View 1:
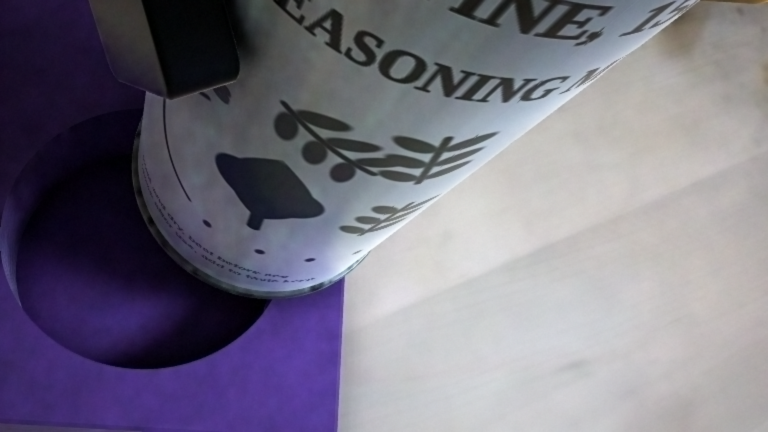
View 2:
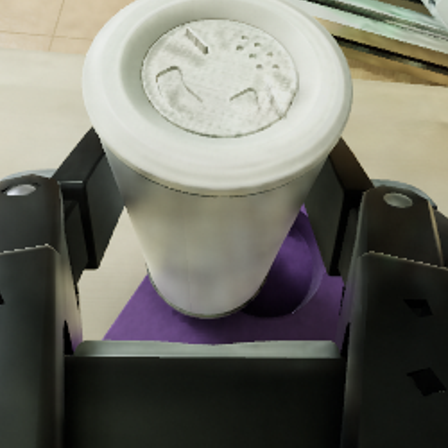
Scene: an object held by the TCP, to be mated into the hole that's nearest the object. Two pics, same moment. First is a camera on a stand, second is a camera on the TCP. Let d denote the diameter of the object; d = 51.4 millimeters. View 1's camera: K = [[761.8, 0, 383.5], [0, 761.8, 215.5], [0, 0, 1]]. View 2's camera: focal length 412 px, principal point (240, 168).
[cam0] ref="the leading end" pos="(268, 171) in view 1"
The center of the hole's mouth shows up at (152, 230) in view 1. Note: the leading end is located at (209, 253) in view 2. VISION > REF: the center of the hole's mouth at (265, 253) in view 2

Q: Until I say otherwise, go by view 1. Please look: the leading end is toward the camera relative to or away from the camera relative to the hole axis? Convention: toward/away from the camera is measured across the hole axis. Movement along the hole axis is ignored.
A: away
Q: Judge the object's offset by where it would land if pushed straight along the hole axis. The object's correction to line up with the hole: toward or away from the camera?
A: Toward
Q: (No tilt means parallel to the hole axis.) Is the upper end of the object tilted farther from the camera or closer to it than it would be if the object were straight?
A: closer
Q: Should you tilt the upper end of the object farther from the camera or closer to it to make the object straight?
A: farther
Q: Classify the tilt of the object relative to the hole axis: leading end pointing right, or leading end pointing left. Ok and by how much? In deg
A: 3° left
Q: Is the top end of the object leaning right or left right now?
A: Right
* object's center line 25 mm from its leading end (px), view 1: (297, 121)
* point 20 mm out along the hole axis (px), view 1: (155, 190)
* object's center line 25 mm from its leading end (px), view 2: (210, 232)
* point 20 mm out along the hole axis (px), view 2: (273, 241)
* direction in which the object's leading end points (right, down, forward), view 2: [-0.09, 0.50, 0.86]
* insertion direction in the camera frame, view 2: [-0.09, 0.42, 0.90]
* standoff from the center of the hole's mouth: 4.6 mm
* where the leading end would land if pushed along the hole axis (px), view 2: (208, 256)
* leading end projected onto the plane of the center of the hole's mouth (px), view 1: (264, 180)
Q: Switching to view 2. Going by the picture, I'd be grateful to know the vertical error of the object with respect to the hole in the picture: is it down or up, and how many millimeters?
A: Down, 1.7 mm
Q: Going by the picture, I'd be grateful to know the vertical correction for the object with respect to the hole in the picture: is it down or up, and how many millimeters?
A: Up, 1.7 mm
